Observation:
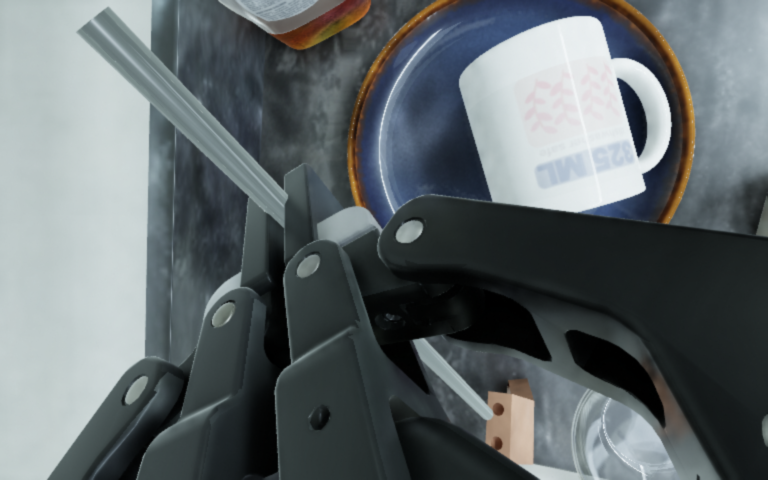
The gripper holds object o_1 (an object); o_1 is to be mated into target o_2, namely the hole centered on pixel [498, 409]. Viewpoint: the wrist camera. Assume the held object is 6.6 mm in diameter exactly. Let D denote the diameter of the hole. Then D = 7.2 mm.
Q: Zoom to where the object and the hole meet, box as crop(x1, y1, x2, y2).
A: crop(430, 370, 530, 470)
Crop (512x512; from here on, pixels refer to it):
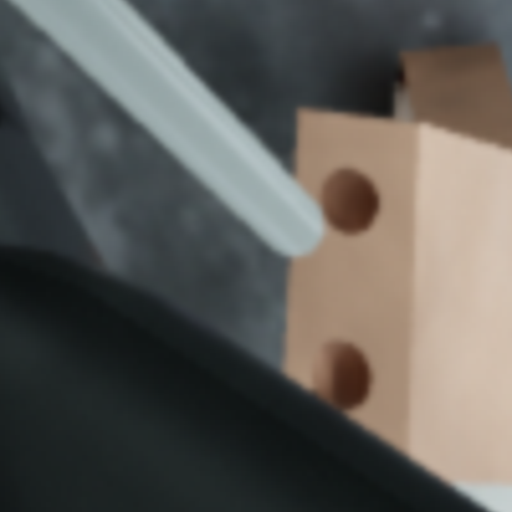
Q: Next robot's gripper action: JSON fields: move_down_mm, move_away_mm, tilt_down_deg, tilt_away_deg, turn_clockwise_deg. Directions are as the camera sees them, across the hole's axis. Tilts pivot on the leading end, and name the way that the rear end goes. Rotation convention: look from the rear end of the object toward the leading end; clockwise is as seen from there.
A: {"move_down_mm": -3.6, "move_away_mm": 6.3, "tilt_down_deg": 12, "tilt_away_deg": 8, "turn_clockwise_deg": 0}
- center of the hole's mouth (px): (349, 201)
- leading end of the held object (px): (292, 223)
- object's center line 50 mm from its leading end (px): (135, 66)
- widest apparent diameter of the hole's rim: 67 px
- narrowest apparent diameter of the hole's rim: 57 px
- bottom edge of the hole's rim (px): (345, 233)
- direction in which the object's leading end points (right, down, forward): [0.46, 0.58, 0.68]
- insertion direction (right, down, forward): [0.62, 0.39, 0.68]
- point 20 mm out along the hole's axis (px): (273, 182)
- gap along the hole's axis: 27 mm
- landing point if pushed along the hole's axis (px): (397, 245)
